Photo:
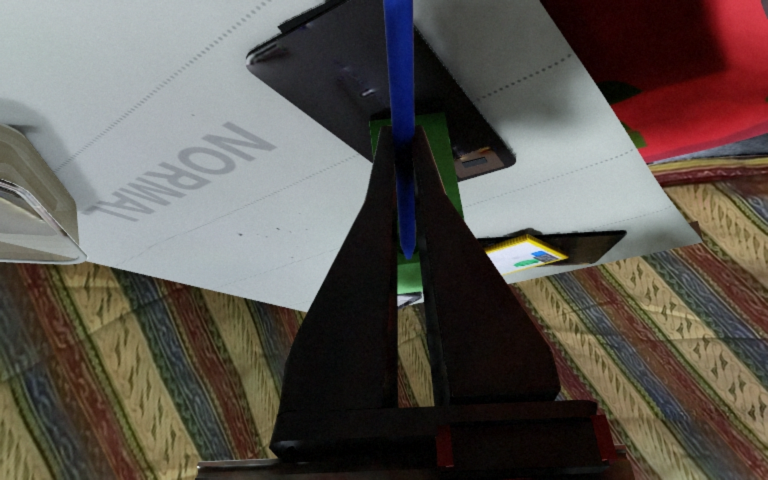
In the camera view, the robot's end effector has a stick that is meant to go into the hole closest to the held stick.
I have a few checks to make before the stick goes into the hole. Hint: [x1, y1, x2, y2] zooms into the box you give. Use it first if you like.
[360, 210, 480, 330]
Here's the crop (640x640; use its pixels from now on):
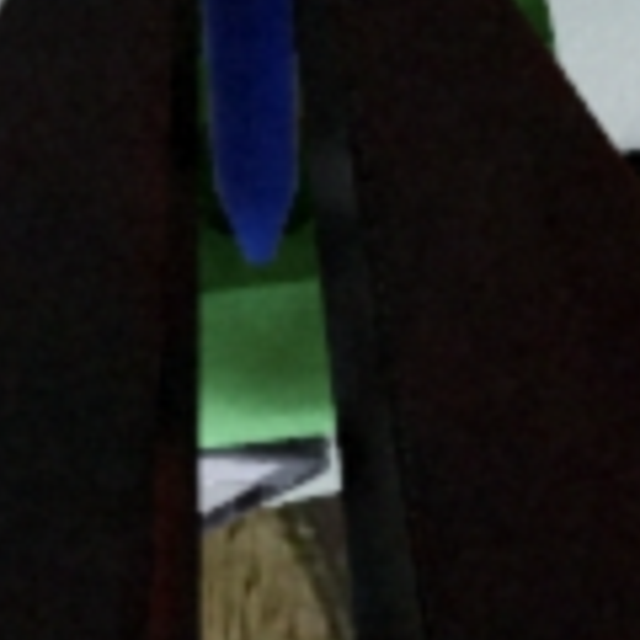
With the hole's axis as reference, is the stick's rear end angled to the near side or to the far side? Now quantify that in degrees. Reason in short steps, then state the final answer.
If it were straight, the stick would be seen about 19° from end-on
It's seen about 27° from end-on
Its rear end leans 27 - 19 = 8° to the far side, so its leading end points to the near side
Answer: Far side, 8°
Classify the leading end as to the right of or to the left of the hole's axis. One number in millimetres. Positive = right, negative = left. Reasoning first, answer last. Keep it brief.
Leading end at (259, 257), hole at (256, 171)
Gap along the axis ≈ 3.6 mm
Pushed straight in, it lands at (259, 273)
Its miss has a component of 3.7 px right
Scale that way ≈ 12.87 px/mm
Offset = 3.7 / 12.87 = 0.3 mm
Answer: 0.3
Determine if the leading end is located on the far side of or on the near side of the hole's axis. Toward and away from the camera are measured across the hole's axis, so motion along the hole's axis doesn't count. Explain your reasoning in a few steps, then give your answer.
Leading end at (259, 257), hole at (256, 171)
Gap along the axis ≈ 3.6 mm
Pushed straight in, it lands at (259, 273)
Its miss has a component of 101.6 px to the near side
Scale that way ≈ 12.07 px/mm
Offset = 101.6 / 12.07 = 8.4 mm
Answer: Near side
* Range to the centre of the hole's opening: 21.2 cm
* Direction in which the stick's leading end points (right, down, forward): [0.06, 0.49, 0.87]
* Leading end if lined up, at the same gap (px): (256, 154)
